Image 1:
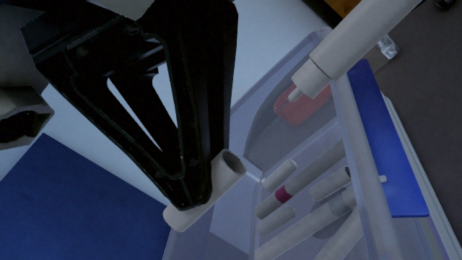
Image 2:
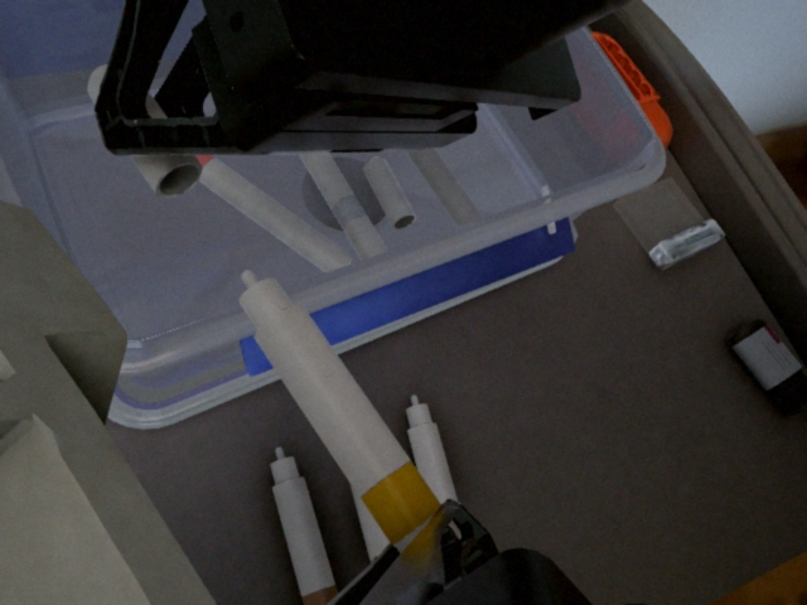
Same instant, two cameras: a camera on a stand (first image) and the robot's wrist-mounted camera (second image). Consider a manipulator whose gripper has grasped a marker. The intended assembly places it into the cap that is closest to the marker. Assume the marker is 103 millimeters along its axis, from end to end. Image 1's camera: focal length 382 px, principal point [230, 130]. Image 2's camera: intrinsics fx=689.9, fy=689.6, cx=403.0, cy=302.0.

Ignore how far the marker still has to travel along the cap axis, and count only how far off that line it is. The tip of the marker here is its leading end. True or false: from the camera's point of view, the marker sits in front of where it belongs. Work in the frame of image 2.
True
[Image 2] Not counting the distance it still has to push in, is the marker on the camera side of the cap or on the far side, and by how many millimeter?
On the camera side, 2 mm.
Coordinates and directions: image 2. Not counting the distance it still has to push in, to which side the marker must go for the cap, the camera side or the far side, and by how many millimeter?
To the far side, 2 mm.
